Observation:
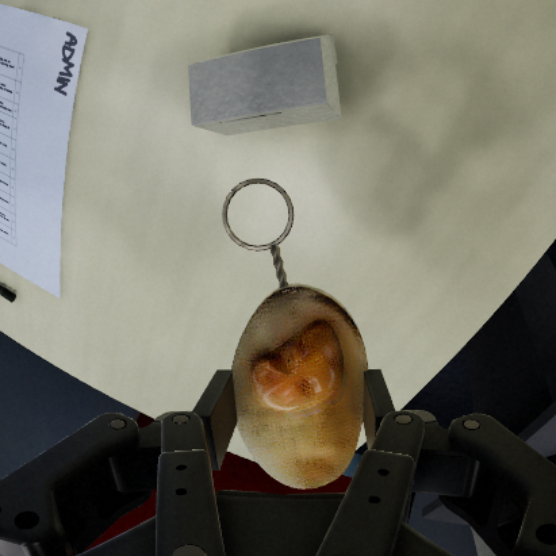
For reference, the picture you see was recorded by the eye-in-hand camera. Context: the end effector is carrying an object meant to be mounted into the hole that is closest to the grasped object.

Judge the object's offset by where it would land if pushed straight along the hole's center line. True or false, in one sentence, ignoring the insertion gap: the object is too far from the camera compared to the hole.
False, it is not too far from the camera.
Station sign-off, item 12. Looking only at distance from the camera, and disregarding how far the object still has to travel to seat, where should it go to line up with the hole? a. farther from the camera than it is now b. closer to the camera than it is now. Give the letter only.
a
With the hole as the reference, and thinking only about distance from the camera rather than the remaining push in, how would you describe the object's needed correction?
Further from the camera
